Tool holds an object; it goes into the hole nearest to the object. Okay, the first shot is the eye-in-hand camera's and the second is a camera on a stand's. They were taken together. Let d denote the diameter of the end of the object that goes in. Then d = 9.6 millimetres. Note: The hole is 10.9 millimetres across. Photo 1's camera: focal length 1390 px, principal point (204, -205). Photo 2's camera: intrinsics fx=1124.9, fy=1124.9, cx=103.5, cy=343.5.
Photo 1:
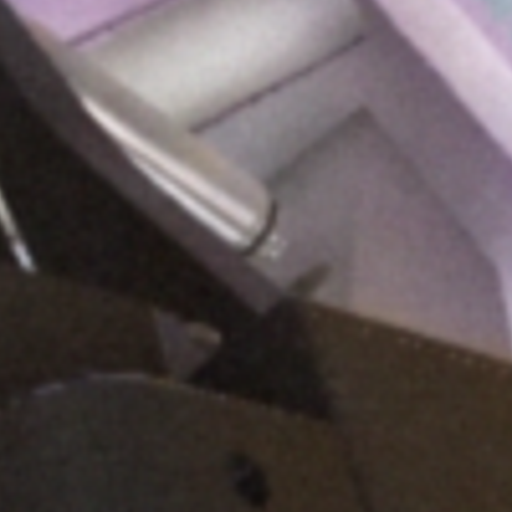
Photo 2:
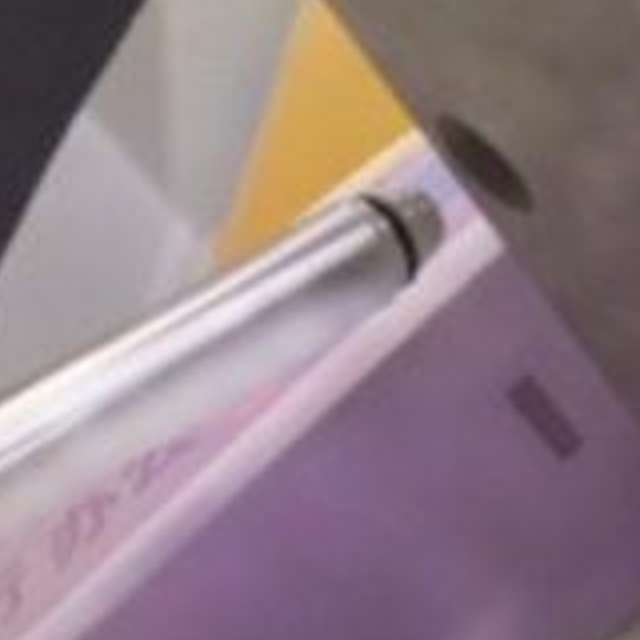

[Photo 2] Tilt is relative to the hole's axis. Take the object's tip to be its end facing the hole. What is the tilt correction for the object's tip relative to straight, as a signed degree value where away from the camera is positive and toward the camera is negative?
-18.0°
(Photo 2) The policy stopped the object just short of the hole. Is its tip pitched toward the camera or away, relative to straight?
Its tip is pitched away from the camera.
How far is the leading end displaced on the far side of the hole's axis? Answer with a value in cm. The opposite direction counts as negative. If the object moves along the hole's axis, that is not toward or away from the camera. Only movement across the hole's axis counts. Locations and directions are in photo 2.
0.21
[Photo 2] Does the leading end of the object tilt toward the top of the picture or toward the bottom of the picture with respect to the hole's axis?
Down
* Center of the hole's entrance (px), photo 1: (297, 292)
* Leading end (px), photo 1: (283, 247)
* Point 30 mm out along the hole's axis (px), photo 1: (148, 104)
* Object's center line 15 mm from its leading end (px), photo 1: (192, 183)
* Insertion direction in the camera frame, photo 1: [0.63, 0.78, -0.06]
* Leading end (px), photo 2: (430, 212)
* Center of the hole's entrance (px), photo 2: (483, 164)
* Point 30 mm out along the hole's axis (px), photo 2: (209, 413)
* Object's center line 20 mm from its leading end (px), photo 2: (232, 330)
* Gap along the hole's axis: 0.53 cm
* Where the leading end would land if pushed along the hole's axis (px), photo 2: (478, 168)
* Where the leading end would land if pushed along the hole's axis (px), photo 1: (309, 280)
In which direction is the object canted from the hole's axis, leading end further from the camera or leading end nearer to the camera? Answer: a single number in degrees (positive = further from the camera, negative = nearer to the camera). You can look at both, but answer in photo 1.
14.6
